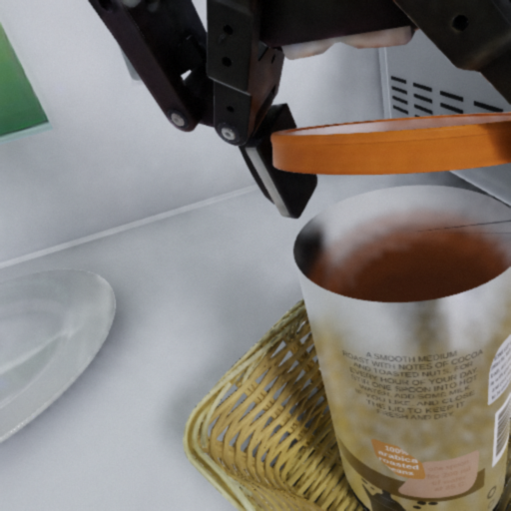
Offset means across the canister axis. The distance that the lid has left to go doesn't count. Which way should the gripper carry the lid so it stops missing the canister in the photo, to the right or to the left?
It should carry it to the left.

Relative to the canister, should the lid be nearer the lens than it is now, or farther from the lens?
Nearer

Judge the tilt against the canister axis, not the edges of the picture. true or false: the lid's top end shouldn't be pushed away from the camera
true

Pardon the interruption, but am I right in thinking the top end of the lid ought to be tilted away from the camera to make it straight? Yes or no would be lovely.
No

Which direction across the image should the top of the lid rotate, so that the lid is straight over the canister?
Left

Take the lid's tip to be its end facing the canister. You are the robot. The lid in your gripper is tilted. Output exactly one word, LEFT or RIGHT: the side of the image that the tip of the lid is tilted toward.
LEFT
